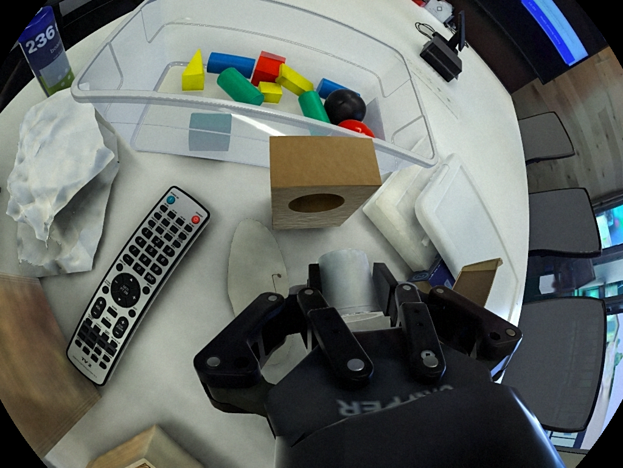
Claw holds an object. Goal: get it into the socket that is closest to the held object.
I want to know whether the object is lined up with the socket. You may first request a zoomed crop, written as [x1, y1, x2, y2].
[220, 120, 420, 320]
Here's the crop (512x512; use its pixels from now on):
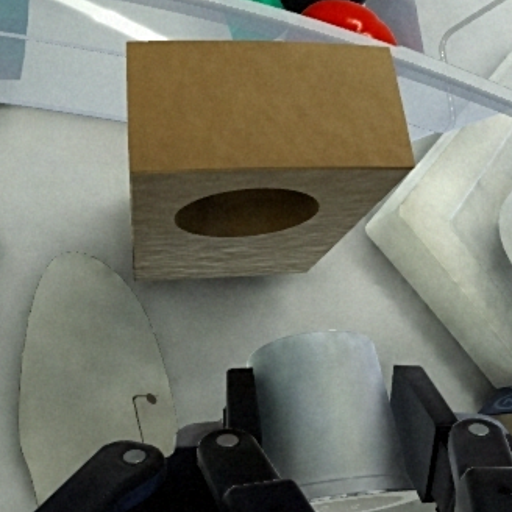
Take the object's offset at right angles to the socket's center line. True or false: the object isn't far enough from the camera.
False
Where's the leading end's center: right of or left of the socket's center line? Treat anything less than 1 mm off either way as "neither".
right
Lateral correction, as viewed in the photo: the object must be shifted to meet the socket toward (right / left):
Left
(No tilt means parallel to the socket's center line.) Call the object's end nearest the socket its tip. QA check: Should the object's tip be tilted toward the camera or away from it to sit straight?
The tip should be tilted 15° toward the camera.
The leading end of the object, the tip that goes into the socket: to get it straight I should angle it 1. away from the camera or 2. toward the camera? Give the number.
2
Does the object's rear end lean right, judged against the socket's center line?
yes
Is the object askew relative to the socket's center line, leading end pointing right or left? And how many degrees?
2° left
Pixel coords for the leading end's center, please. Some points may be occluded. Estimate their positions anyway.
(310, 354)
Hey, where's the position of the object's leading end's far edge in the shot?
(310, 374)
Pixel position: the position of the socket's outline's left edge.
(175, 223)
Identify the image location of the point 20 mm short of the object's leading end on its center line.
(319, 422)
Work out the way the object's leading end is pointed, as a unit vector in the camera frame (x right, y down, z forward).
[-0.09, -0.89, 0.45]
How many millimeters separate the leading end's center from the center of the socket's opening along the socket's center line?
41.9 mm
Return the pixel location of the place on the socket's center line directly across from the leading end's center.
(261, 358)
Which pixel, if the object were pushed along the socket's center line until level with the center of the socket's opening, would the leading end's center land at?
(294, 215)
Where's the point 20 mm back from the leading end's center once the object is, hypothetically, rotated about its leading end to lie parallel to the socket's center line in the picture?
(317, 424)
